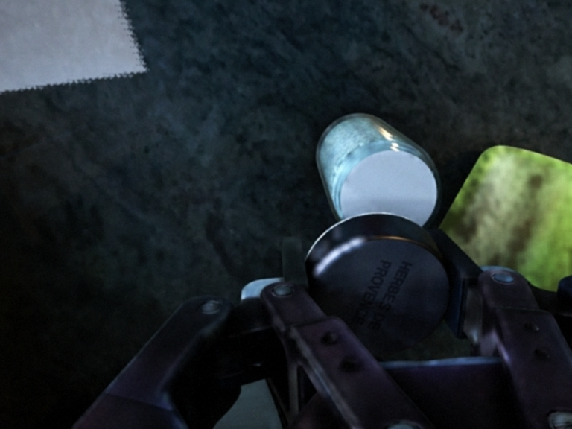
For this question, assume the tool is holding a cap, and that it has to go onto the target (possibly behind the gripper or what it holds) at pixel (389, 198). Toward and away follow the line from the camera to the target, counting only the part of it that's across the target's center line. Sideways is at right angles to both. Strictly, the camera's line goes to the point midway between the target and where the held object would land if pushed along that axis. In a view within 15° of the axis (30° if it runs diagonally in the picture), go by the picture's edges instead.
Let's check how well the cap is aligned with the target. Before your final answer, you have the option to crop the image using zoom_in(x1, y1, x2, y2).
zoom_in(200, 80, 520, 400)
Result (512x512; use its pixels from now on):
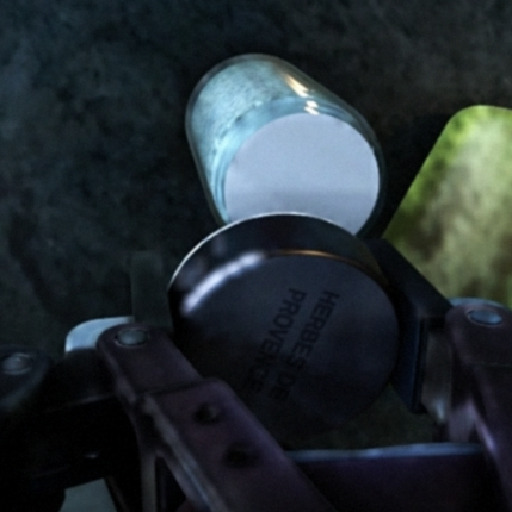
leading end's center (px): (272, 310)
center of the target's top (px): (302, 189)
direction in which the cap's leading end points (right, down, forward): [-0.02, -0.43, 0.90]
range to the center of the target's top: 18.3 cm
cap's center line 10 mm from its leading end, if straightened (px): (282, 333)
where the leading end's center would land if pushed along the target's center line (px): (249, 254)
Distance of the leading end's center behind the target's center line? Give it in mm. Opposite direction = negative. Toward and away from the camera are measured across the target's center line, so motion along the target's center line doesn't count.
7.9
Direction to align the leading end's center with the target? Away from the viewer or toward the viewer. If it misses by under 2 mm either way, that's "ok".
toward
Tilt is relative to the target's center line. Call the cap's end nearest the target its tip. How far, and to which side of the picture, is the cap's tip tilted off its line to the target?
3° to the right
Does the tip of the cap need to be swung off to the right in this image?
No.
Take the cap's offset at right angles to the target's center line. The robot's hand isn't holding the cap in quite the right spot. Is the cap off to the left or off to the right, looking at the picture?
It's off to the left.
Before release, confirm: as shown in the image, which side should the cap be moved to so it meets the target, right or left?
Right
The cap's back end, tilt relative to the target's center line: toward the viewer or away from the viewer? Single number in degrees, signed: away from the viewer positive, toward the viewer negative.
6
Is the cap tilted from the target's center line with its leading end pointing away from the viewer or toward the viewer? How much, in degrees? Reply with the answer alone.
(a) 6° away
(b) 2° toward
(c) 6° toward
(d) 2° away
c
